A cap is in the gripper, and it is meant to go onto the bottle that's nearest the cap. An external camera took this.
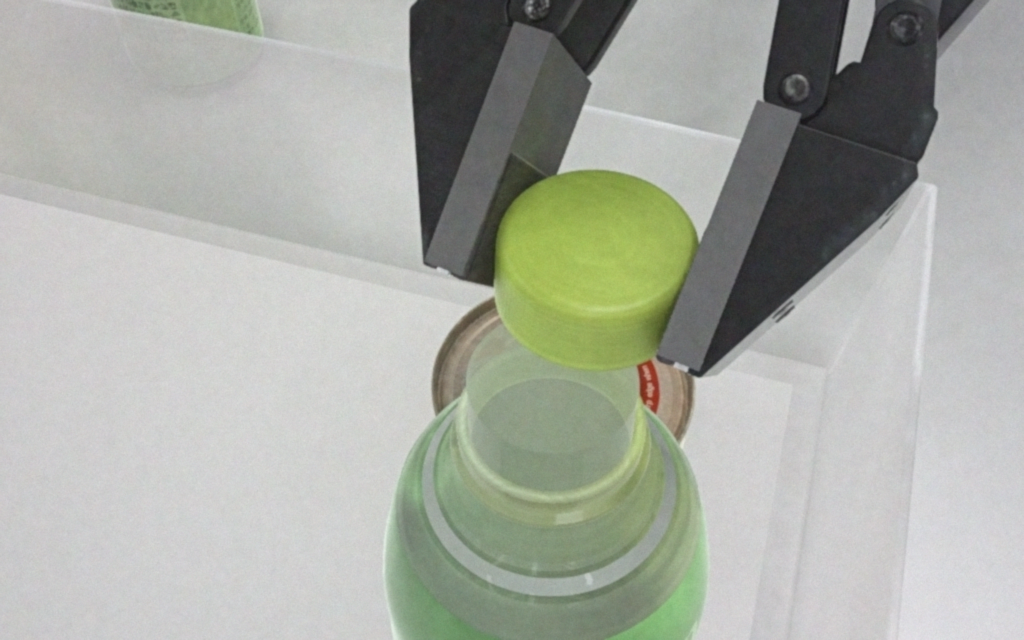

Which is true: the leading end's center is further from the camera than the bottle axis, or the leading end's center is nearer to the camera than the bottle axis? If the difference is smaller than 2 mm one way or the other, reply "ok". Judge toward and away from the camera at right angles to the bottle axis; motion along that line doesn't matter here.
further
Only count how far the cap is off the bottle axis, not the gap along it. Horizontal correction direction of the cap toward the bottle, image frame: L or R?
L
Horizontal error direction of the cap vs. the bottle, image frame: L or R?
R
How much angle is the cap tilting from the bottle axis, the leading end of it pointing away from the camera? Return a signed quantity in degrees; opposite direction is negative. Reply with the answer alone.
0
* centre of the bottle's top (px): (552, 378)
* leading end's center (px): (592, 291)
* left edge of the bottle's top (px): (465, 372)
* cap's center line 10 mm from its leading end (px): (597, 246)
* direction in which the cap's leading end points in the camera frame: [-0.01, 0.62, 0.79]
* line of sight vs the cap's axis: 40°
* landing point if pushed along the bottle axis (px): (591, 310)
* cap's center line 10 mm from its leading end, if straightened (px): (596, 246)
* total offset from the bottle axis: 14.5 mm
